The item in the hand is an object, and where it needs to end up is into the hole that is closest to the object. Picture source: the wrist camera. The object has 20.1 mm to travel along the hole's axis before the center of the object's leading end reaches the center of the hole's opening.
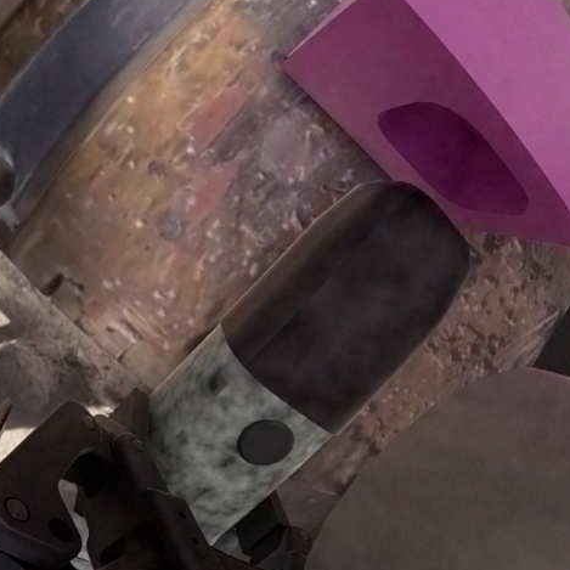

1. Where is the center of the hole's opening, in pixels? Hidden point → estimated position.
[449, 163]
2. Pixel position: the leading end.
[422, 216]
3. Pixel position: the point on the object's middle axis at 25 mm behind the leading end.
[383, 262]
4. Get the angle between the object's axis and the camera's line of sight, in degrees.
72.8°
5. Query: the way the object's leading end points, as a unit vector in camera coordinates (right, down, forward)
[0.68, -0.71, 0.20]
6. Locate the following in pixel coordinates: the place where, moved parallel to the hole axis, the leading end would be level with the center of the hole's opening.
[449, 179]
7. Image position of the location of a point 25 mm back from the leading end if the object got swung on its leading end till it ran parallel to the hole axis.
[386, 264]
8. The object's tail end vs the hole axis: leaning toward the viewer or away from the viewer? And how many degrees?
Toward, 0.3°
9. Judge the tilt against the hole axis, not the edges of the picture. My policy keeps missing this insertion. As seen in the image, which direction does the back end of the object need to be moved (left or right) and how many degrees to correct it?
Right, 3.6 degrees
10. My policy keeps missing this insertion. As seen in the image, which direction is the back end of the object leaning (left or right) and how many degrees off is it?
Left, 3.6 degrees
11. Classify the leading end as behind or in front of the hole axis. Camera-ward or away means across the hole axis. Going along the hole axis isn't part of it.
Behind
